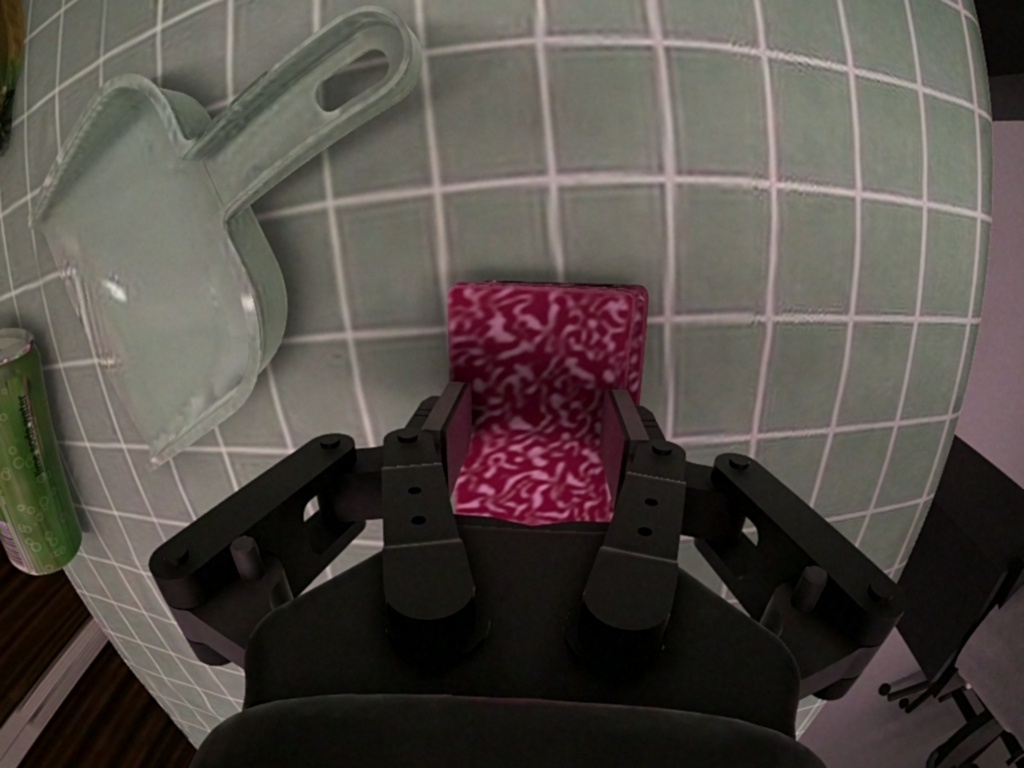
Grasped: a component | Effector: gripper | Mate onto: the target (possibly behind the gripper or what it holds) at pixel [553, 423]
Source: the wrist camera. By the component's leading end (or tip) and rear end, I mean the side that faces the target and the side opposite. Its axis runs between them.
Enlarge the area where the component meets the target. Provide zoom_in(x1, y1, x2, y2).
zoom_in(250, 150, 760, 660)
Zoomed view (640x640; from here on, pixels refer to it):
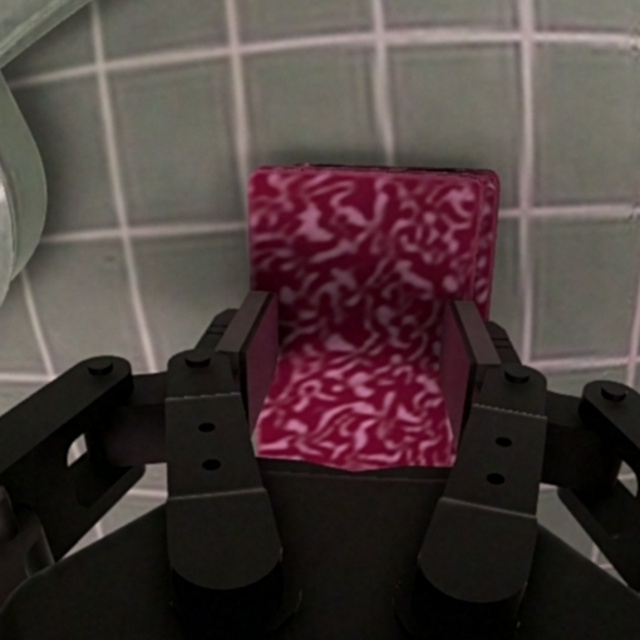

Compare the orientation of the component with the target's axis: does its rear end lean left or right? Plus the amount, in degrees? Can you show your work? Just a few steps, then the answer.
Leading end at (360, 333)
10 mm back along its center line: (359, 351)
If it were straight, that would be at (360, 350)
The difference has a component of 0.5 px left
At about 3.99 px/mm, that's 0.5 / 3.99 = 0.1 mm
Its rear end leans asin(0.1 / 10) = 1° that way, so its leading end points right
Final answer: 1° left

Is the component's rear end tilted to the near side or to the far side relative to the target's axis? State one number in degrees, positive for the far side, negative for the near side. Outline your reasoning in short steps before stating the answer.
If it were straight, the component would be seen about 25° from end-on
It's seen about 26° from end-on
Its rear end leans 26 - 25 = 1° to the far side, so its leading end points to the near side
Final answer: 1

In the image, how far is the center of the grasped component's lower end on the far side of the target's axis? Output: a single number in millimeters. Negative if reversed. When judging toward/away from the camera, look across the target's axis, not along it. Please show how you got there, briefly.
Leading end at (360, 333), target at (381, 342)
Gap along the axis ≈ 1.2 mm
Pushed straight on, it lands at (360, 331)
Its miss has a component of 11.4 px to the near side
Scale that way ≈ 3.36 px/mm
Offset = 11.4 / 3.36 = 3.4 mm
Final answer: -3.4

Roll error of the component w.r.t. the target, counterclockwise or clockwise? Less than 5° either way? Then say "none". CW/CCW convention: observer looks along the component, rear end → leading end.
none

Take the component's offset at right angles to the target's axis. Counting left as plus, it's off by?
5.5 mm
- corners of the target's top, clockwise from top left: (270, 177), (501, 183), (467, 473), (280, 469)
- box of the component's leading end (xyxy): [250, 164, 484, 467]
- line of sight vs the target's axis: 26°
